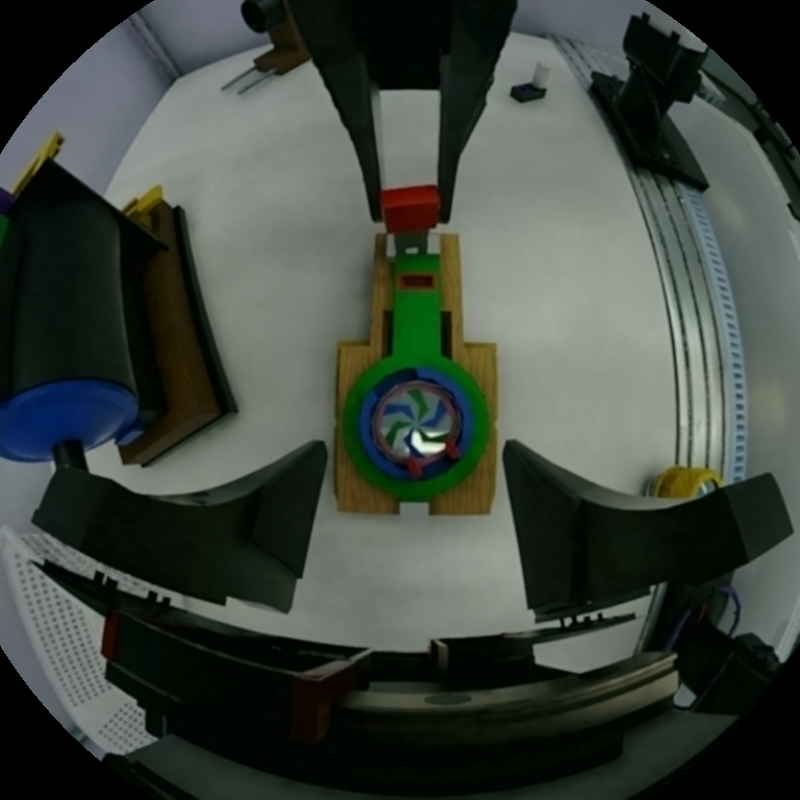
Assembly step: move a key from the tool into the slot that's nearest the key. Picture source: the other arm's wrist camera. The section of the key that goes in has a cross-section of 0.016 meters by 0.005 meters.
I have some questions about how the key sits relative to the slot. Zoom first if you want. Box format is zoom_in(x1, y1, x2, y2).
zoom_in(300, 150, 470, 320)
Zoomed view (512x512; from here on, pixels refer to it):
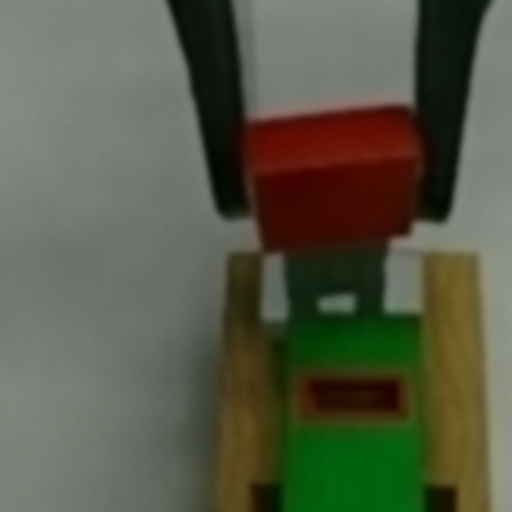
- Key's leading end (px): (336, 317)
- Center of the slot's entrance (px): (353, 396)
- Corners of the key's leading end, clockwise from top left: (293, 315), (375, 304), (379, 321), (295, 332)
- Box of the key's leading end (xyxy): [293, 304, 379, 332]
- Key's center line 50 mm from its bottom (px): (330, 144)
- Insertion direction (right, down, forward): [0.05, 0.08, 1.00]
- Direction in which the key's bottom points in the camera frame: [0.05, 0.03, 1.00]
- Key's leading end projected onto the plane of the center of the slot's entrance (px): (339, 396)
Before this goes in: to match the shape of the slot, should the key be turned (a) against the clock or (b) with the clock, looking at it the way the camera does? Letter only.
b
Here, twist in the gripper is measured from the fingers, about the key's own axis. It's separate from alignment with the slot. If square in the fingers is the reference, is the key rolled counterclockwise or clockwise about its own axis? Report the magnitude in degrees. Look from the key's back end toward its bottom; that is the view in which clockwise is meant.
Counterclockwise, 10 degrees
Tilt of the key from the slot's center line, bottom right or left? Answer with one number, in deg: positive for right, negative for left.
0
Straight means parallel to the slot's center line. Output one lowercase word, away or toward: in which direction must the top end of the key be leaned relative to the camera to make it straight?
away
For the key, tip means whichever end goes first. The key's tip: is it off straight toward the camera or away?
Away, by 3°.
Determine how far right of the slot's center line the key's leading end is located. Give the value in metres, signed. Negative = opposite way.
-0.0028
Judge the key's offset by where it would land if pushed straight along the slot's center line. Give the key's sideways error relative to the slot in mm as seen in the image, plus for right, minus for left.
-2.8 mm
